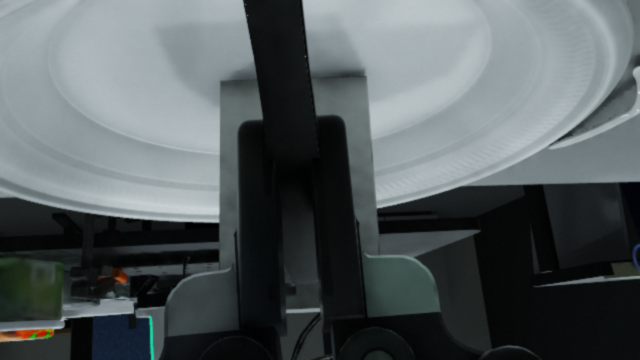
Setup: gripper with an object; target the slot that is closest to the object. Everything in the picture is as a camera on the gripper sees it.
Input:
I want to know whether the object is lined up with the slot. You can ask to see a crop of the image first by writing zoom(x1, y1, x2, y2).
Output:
zoom(210, 200, 360, 350)
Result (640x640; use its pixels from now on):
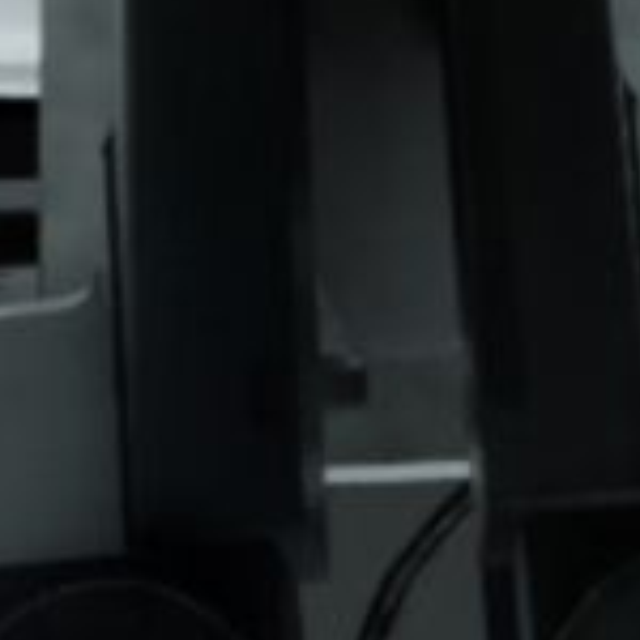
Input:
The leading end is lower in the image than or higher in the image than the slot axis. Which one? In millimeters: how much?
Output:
Higher, 1.0 mm
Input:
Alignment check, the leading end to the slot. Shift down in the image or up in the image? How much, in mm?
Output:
Down, 1.0 mm
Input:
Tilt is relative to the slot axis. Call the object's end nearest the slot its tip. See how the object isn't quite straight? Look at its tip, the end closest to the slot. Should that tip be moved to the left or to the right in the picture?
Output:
Left
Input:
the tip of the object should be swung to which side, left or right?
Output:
left
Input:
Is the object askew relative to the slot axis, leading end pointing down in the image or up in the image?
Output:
Down
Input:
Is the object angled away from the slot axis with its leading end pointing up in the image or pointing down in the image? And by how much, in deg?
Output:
Down, 15°
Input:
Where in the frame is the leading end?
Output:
(403, 347)
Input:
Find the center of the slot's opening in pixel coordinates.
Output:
(288, 383)
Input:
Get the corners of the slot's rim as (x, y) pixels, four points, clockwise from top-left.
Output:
(210, 359), (365, 353), (367, 407), (211, 414)
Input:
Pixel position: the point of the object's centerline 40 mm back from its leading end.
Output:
(368, 81)
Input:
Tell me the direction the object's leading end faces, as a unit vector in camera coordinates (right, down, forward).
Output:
[0.02, 0.51, 0.86]
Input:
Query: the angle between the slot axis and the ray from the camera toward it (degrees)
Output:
5°
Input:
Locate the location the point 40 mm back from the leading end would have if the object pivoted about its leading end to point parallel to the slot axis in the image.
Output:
(401, 278)
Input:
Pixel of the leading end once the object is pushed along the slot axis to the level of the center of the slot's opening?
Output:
(404, 370)
